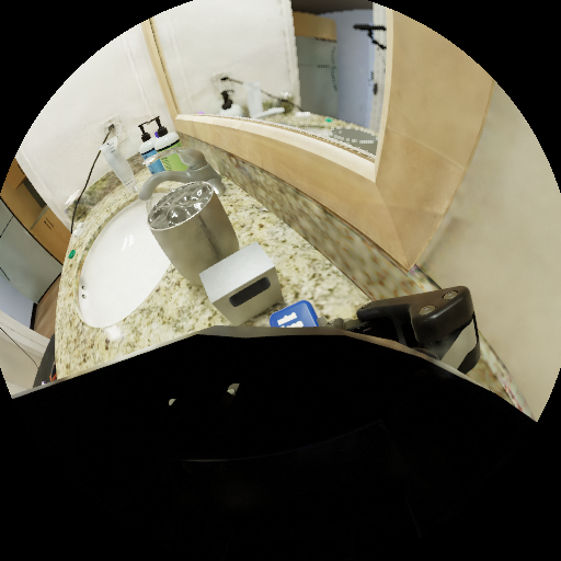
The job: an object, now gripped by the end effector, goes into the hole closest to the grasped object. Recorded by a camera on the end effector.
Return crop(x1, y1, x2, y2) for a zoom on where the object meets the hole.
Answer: crop(170, 210, 310, 350)
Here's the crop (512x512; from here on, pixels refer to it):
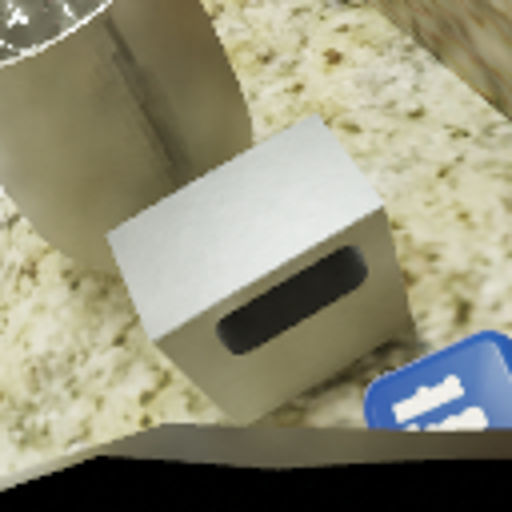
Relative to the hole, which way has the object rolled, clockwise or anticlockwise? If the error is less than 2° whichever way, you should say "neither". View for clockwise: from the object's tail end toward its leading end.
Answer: Anticlockwise
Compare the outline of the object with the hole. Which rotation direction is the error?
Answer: Counterclockwise
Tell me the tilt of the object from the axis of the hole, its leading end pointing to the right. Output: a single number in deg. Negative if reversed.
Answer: 13.6
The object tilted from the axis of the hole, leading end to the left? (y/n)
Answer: No
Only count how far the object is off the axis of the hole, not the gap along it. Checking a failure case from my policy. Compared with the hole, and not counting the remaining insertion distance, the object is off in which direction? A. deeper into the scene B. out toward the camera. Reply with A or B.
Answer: B
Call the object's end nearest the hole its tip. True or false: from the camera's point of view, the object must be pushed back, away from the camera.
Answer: True
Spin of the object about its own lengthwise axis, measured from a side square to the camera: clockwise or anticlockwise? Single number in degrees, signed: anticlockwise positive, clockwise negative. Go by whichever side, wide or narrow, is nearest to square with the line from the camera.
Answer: 10.1
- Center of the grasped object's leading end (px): (435, 361)
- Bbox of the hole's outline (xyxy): [216, 244, 368, 354]
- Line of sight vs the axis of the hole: 58.8°
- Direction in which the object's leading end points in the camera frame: [-0.29, -0.78, 0.55]
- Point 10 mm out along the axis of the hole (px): (311, 331)
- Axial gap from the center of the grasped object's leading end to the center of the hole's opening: 3.81 cm
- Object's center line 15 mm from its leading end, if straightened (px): (473, 415)
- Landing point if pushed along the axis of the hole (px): (352, 240)
